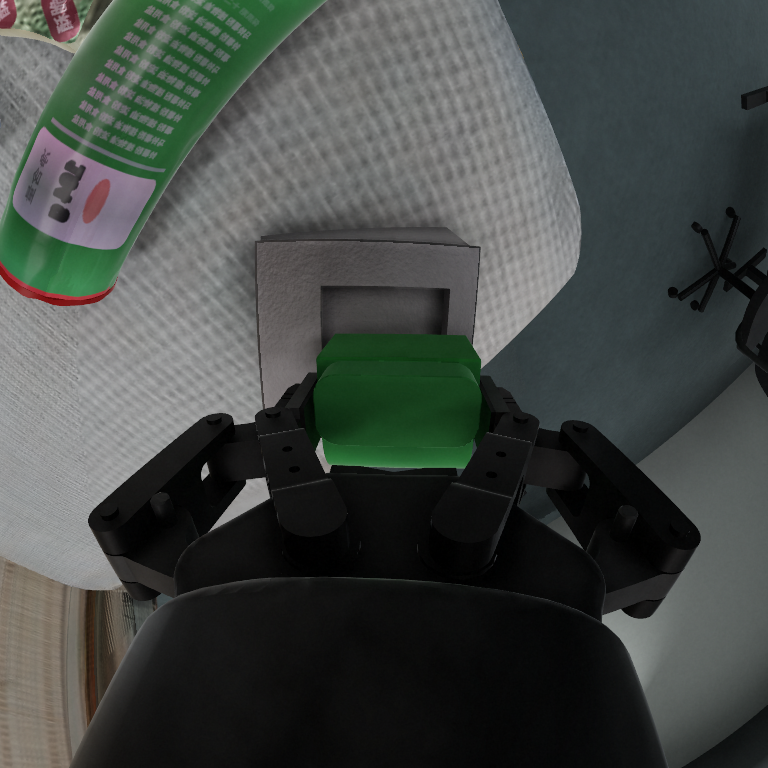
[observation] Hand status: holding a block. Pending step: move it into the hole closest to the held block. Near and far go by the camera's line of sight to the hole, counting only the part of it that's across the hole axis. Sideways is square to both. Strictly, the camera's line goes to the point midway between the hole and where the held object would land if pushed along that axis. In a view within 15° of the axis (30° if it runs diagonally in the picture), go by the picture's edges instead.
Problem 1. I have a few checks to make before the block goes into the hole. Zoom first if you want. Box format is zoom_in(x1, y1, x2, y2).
zoom_in(230, 250, 540, 560)
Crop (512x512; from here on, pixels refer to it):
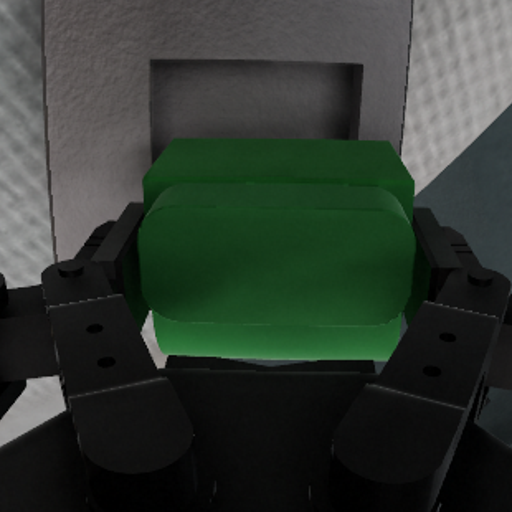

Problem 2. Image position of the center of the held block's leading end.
(280,236)

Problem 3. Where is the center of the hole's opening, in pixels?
(255,160)

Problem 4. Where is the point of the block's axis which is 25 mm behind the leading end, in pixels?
(278,273)

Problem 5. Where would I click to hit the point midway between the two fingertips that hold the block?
(278,243)

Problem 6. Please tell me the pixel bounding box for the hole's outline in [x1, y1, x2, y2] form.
[149, 59, 363, 254]

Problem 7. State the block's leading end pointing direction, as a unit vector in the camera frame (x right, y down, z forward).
[0.06, -0.35, 0.93]

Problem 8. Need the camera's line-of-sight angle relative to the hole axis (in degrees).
17 degrees

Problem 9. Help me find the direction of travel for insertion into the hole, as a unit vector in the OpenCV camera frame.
[-0.12, -0.35, 0.93]

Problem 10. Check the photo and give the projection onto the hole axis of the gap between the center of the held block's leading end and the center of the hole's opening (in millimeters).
12 mm

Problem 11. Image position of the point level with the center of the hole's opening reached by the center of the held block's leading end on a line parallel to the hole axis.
(274,222)

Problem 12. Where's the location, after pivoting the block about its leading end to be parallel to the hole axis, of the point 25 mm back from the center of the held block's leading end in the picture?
(295,272)

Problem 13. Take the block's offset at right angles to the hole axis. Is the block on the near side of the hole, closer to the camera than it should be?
No

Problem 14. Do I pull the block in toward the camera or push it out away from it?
Pull it in toward the camera, 21 mm.

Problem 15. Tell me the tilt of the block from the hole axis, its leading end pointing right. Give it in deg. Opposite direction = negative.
10

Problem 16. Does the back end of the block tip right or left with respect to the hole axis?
Left

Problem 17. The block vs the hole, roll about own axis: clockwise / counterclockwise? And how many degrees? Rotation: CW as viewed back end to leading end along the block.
Counterclockwise, 2 degrees

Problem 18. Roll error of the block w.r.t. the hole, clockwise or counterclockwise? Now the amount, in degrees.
Counterclockwise, 2 degrees
